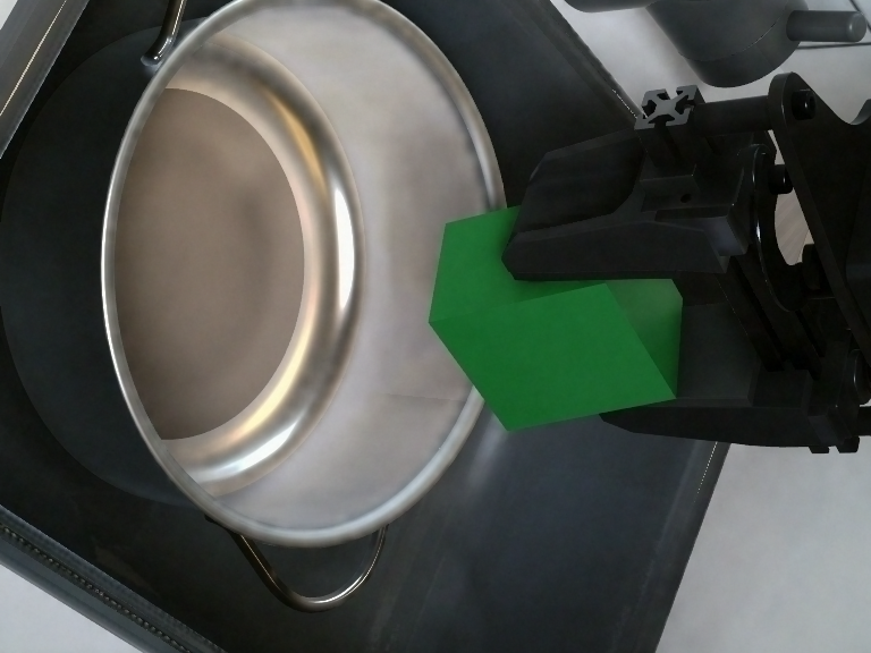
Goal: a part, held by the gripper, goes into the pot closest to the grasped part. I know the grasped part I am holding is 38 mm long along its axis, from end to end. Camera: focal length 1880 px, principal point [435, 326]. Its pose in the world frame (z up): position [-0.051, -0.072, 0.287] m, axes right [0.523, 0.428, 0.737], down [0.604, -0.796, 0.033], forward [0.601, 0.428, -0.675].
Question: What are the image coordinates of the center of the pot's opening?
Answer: [329, 266]

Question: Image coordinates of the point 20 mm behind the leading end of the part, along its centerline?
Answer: [565, 308]

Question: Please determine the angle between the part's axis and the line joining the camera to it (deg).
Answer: 66

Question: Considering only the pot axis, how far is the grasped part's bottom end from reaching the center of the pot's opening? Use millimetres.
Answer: 36.4 mm

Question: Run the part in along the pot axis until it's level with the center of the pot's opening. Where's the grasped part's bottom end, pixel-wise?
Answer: [351, 322]

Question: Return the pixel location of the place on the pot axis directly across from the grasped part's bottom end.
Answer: [454, 268]

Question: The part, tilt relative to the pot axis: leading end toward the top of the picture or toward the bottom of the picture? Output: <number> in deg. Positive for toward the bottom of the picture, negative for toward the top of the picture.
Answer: 13

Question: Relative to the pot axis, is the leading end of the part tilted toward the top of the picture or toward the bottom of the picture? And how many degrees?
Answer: 13° down

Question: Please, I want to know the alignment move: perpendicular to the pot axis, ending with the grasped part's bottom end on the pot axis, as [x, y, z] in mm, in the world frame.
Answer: [-13.2, 5.2, 0.0]

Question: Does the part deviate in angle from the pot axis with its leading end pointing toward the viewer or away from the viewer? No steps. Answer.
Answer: toward

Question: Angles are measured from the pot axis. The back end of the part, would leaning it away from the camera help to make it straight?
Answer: No

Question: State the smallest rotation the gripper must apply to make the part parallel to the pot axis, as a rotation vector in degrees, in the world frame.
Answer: [21, -5, 0]

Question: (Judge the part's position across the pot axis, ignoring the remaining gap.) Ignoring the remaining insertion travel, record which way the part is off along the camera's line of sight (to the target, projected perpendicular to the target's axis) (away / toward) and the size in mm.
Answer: Away, 7.5 mm

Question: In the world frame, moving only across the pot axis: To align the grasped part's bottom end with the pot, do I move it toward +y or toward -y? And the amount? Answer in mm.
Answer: 5.2 mm +y

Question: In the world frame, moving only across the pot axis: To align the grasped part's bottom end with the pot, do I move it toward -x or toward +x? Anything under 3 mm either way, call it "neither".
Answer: -x
